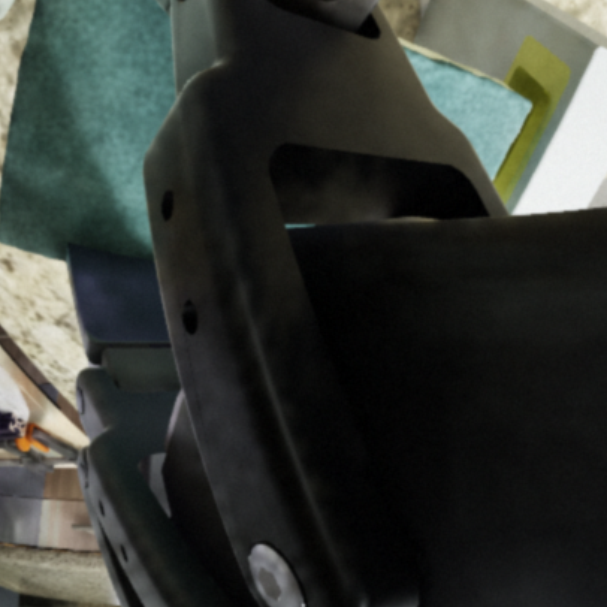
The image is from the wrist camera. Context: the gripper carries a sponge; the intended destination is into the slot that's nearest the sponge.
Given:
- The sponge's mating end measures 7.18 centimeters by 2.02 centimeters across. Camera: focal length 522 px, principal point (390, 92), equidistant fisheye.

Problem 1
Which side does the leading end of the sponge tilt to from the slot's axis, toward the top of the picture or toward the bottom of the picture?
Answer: Down
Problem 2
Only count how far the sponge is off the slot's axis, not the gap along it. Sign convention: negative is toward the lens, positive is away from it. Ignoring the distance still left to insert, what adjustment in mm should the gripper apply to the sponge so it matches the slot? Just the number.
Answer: 6
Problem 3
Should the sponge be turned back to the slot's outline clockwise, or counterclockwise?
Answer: clockwise
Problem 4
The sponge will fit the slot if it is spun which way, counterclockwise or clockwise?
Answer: clockwise
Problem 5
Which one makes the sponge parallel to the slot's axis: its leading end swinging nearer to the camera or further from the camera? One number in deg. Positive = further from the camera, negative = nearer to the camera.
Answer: -7
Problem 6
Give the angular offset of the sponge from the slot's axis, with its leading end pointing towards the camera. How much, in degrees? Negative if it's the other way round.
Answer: -7
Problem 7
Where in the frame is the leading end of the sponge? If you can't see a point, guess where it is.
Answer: (461, 203)
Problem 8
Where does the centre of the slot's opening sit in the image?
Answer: (478, 188)
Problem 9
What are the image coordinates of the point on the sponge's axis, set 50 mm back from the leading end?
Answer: (297, 162)
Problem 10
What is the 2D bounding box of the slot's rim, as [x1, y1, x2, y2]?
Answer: [425, 66, 546, 298]
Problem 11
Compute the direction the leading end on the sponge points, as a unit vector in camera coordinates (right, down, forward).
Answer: [0.84, 0.30, 0.46]
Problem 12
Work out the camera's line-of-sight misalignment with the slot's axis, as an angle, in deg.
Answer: 57°
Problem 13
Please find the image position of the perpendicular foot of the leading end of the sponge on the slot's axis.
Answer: (454, 184)
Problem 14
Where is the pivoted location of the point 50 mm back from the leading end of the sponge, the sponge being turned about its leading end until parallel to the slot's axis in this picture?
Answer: (286, 176)
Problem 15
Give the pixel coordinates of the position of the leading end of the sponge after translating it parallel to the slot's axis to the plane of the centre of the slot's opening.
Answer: (486, 207)
